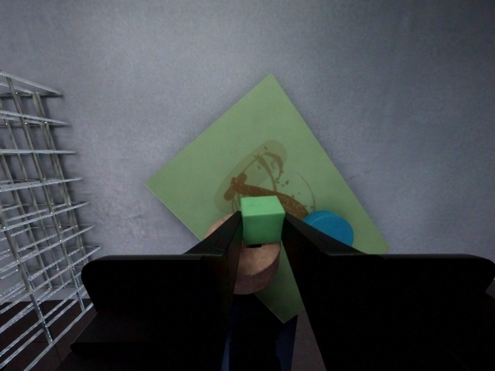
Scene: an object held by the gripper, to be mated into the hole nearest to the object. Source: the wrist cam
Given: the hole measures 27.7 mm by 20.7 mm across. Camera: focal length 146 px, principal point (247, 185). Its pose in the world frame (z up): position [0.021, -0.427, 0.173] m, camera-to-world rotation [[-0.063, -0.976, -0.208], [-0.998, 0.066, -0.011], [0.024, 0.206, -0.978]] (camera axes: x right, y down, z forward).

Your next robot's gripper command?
Swing the object's back end 3° left, pivoting on its leading end. Twist it 4° clockwise, as seen from its back end. Shift the object 14 mm left and 1 mm toward the camera. Then slide it straight in.

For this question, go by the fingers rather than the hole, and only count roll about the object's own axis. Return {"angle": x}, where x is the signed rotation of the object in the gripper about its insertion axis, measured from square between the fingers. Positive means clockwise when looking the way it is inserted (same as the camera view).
{"angle": -6}

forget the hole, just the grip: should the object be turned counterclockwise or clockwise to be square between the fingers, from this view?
clockwise

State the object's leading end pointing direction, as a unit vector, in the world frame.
[-0.96, 0.06, -0.29]

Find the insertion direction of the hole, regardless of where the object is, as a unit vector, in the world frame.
[-0.95, 0.00, -0.31]

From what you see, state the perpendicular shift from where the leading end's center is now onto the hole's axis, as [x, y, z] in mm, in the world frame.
[-0.2, 13.6, 0.5]

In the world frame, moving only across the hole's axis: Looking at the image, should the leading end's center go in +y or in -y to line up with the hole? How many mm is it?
+y, 14 mm

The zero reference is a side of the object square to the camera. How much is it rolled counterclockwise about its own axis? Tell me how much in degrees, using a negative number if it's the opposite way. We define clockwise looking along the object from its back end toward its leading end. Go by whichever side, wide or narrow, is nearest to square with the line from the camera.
+13

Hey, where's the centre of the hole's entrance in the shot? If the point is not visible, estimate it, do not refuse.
(241, 236)

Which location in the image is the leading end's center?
(259, 233)

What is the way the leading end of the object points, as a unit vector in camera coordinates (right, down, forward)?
[0.00, 0.88, 0.48]

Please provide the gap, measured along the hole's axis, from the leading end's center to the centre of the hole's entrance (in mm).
2 mm

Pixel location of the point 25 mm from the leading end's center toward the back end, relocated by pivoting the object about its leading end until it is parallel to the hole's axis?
(259, 207)

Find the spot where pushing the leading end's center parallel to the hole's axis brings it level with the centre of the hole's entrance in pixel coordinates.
(259, 235)

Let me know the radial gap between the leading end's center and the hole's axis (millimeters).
14 mm
